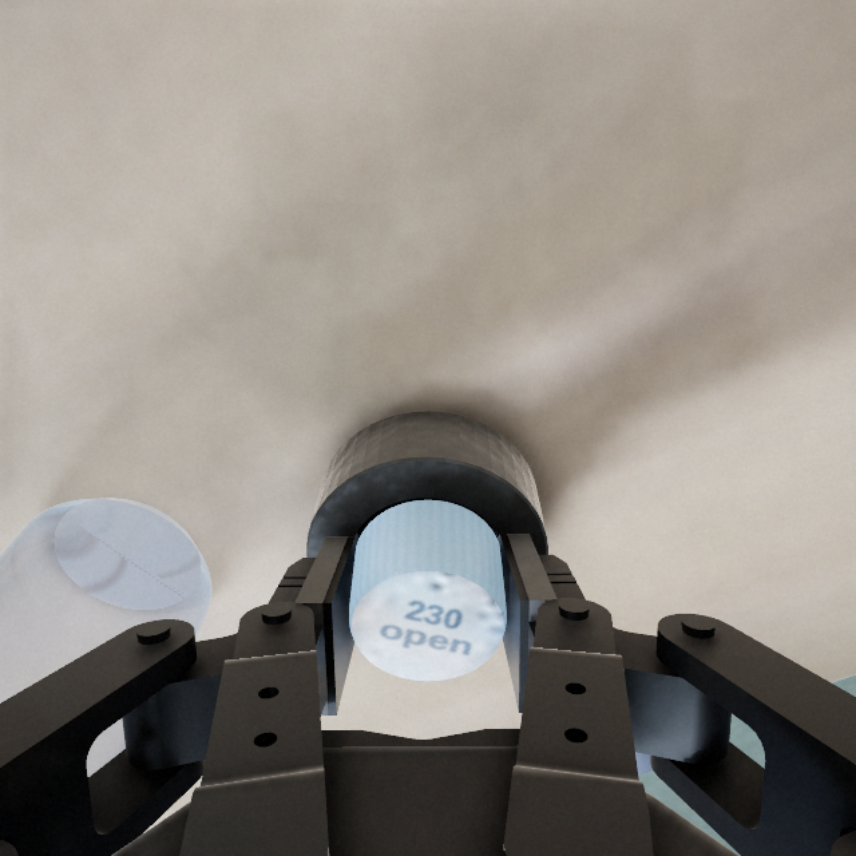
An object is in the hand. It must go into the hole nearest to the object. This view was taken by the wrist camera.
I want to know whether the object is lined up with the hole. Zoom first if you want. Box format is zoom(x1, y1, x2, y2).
zoom(290, 410, 620, 740)
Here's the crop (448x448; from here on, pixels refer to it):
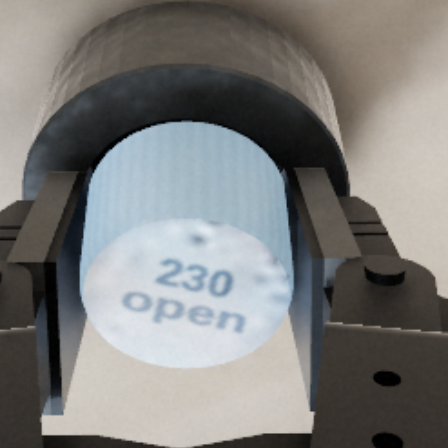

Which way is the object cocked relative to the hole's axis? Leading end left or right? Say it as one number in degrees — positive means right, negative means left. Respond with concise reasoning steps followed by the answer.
Leading end at [187, 199]
20 mm back along its center line: [186, 286]
If it were straight, that would be at [185, 286]
The difference has a component of 1.5 px right
At about 6.55 px/mm, that's 1.5 / 6.55 = 0.2 mm
Its back end leans asin(0.2 / 20) = 1° that way, so its leading end points left
Answer: -1

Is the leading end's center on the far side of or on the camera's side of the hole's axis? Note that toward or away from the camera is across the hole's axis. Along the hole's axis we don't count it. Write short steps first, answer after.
Leading end at [187, 199], hole at [185, 204]
Gap along the axis ≈ 1.3 mm
Pushed straight in, it lands at [187, 194]
Its miss has a component of 10.0 px towards the camera
Scale that way ≈ 4.49 px/mm
Offset = 10.0 / 4.49 = 2.2 mm
Answer: camera's side
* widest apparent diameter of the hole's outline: 209 px
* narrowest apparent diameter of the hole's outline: 162 px
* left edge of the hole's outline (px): [81, 201]
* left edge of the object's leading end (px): [88, 197]
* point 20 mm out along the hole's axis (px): [183, 290]
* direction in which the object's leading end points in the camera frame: [0.00, -0.50, 0.87]
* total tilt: 1 degree
